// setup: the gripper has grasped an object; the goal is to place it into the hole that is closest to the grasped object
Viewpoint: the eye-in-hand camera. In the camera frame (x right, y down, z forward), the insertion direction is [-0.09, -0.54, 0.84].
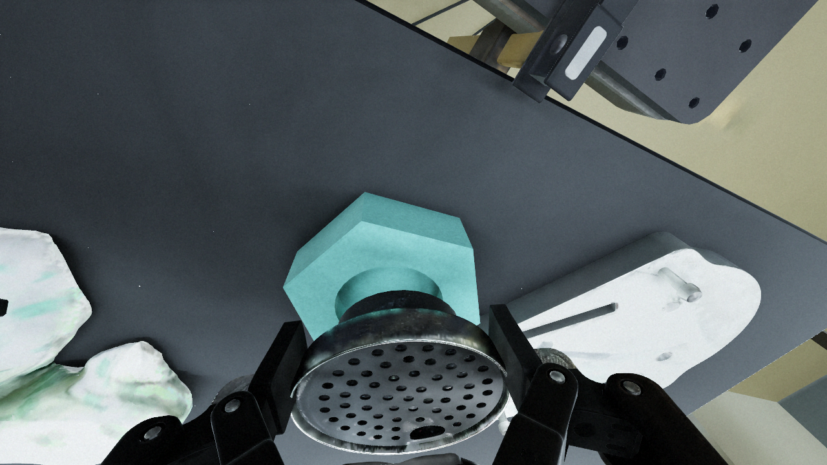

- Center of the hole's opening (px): [389, 307]
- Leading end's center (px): [398, 333]
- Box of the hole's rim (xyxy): [334, 266, 443, 342]
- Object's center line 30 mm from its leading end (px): [402, 391]
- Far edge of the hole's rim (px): [391, 342]
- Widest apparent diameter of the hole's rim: 109 px
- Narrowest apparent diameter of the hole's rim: 76 px
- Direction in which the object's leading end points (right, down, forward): [-0.09, -0.56, 0.83]
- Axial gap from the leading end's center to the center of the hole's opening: 32 mm
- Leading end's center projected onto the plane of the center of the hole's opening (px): [396, 289]

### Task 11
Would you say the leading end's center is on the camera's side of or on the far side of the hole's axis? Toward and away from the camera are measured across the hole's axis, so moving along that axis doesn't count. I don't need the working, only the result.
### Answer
Camera's side

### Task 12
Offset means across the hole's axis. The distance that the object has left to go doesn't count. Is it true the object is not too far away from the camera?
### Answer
Yes
